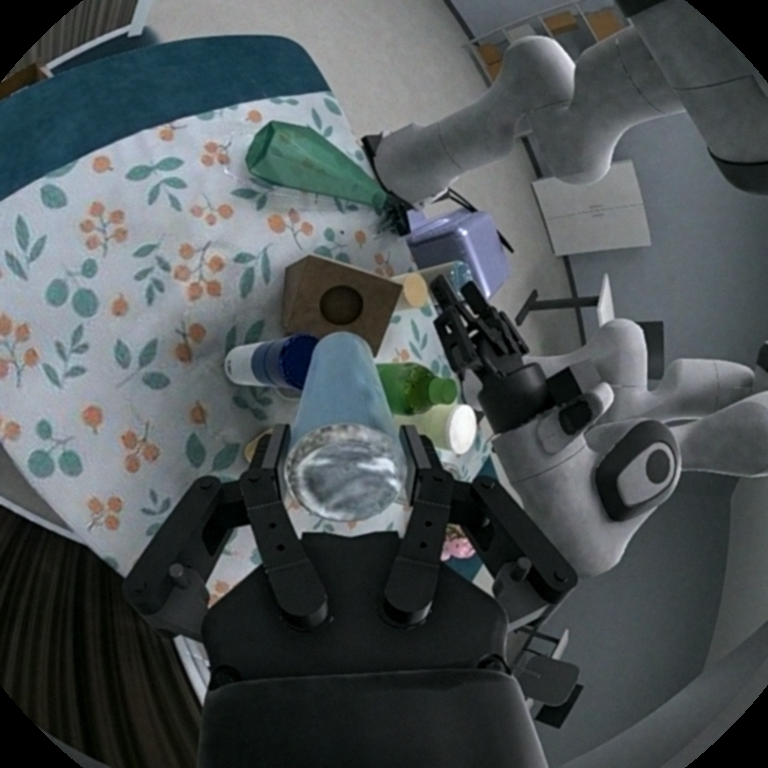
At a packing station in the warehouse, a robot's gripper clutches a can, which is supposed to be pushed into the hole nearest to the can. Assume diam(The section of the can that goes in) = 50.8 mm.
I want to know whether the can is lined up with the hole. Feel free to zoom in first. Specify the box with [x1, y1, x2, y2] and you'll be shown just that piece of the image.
[220, 210, 540, 530]
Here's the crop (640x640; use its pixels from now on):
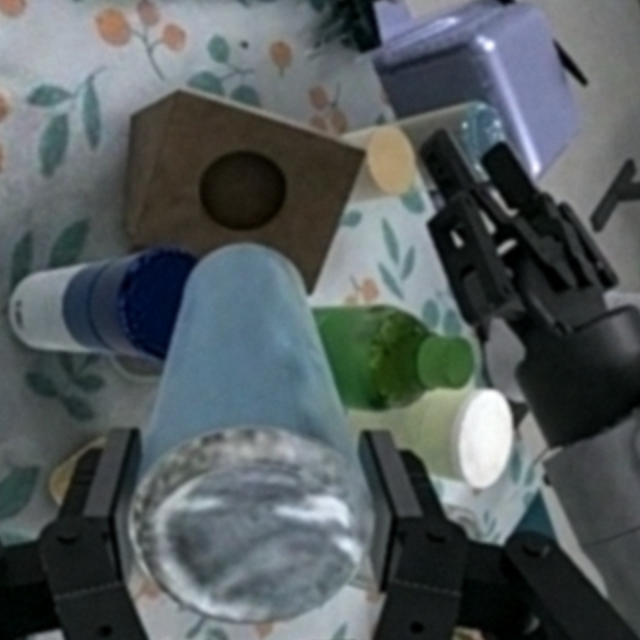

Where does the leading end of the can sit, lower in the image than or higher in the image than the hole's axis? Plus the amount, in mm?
Lower, 20 mm

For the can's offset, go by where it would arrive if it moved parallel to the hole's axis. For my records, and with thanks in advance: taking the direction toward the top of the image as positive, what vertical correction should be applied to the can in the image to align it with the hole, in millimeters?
+20 mm

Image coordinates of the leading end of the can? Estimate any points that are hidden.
(244, 302)

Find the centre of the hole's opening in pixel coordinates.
(242, 196)

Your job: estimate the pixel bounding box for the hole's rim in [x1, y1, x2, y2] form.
[196, 150, 289, 241]

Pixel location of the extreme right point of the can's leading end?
(306, 300)

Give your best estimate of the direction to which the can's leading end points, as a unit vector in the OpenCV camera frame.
[-0.12, -0.41, 0.90]

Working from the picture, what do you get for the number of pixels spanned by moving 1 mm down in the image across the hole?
1.7

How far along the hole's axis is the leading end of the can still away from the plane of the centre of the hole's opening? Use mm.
Hard to tell when looking along the axis: probably 106 to 145 mm. A side view would help.

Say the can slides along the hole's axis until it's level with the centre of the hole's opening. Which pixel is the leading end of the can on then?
(242, 231)
